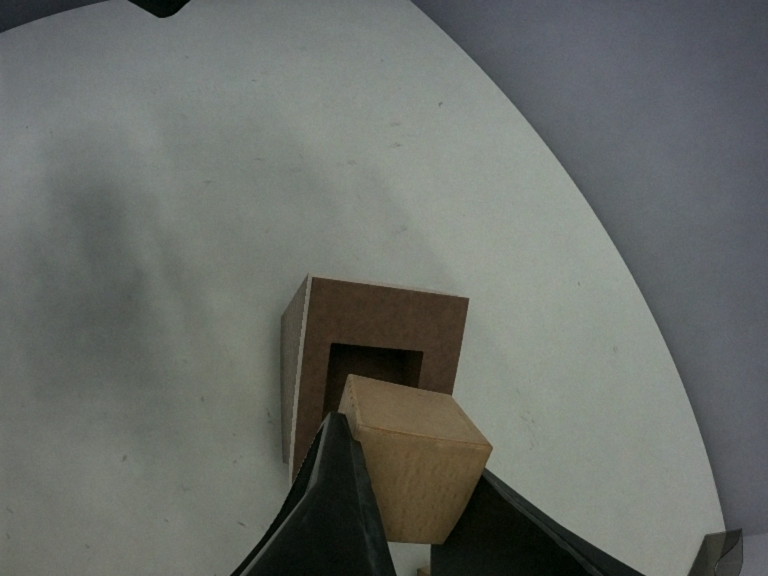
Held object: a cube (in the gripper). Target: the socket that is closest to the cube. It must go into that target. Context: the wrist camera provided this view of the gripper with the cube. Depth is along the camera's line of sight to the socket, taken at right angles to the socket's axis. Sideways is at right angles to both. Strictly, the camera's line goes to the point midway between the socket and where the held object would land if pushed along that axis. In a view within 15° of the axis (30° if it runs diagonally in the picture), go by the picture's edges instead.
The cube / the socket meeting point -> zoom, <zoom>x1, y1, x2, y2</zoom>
<zoom>230, 270, 480, 520</zoom>
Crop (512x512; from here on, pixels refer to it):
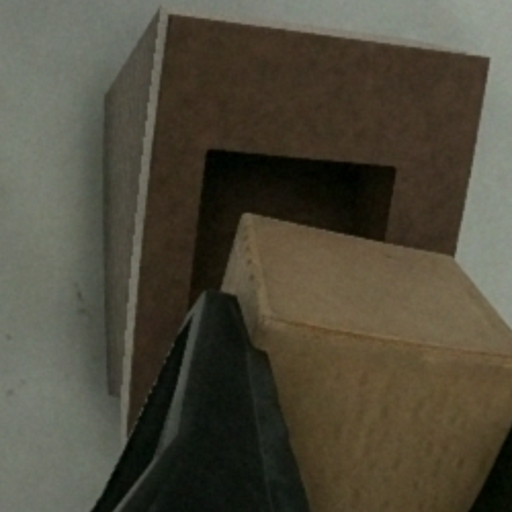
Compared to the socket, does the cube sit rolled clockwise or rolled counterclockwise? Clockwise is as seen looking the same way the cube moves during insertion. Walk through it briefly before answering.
Across its leading end, its midline runs from [214, 309] to [420, 346]
Matched to the socket, that would run from [211, 321] to [423, 335]
So it's rolled about 7° clockwise
So: Clockwise
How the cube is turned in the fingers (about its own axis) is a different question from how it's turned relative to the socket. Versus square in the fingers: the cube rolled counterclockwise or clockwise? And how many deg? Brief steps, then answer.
Across its leading end, its midline runs from [214, 309] to [420, 346]
Square in the fingers, that would run from [218, 296] to [414, 358]
So it's rolled about 8° counterclockwise
So: 8° counterclockwise
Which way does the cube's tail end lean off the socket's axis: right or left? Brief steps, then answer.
Leading end at [320, 330]
30 mm back along its center line: [364, 462]
If it were straight, that would be at [389, 450]
The difference has a component of 27.5 px left
At about 9.53 px/mm, that's 27.5 / 9.53 = 2.9 mm
Its tail end leans asin(2.9 / 30) = 6° that way, so its leading end points right
So: Left
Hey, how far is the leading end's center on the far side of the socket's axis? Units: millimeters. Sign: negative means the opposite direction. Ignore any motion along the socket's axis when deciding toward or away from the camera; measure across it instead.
2.9
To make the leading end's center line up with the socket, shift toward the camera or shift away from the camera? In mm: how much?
2.9 mm toward
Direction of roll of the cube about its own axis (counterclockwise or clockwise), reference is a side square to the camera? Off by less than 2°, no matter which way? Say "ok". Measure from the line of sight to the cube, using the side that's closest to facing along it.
Clockwise
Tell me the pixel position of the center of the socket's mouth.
[291, 250]
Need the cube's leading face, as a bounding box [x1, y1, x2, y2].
[189, 209, 454, 428]
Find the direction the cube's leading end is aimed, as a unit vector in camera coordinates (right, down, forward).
[-0.15, -0.12, 0.98]
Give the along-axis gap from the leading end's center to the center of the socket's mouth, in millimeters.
22.9
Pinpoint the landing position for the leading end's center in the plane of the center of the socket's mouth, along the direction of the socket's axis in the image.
[287, 270]
